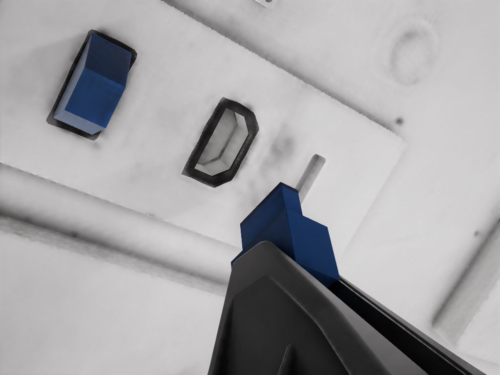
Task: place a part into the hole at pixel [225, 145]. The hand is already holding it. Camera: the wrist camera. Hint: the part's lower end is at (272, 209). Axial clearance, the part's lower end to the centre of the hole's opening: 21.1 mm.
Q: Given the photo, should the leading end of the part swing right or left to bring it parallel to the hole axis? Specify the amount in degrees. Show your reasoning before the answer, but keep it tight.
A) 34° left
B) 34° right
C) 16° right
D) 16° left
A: Leading end at (272, 209)
10 mm back along its center line: (277, 240)
If it were straight, that would be at (290, 227)
The difference has a component of 10.9 px left
At about 4.05 px/mm, that's 10.9 / 4.05 = 2.7 mm
Its tail end leans asin(2.7 / 10) = 16° that way, so its leading end points right
Answer: D
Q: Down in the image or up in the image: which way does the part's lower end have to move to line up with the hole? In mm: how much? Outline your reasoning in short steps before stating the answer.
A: Leading end at (272, 209), hole at (225, 145)
Gap along the axis ≈ 21.1 mm
Pushed straight in, it lands at (241, 178)
Its miss has a component of 35.1 px down in the image
Scale that way ≈ 3.47 px/mm
Offset = 35.1 / 3.47 = 10.1 mm
Answer: 10.1 mm up
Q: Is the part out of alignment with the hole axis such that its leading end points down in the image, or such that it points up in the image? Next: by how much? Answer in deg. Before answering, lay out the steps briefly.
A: Leading end at (272, 209)
10 mm back along its center line: (277, 240)
If it were straight, that would be at (290, 227)
The difference has a component of 12.6 px down in the image
At about 3.86 px/mm, that's 12.6 / 3.86 = 3.3 mm
Its tail end leans asin(3.3 / 10) = 19° that way, so its leading end points up in the image
Answer: 19° up
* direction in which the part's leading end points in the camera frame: [-0.08, -0.68, 0.73]
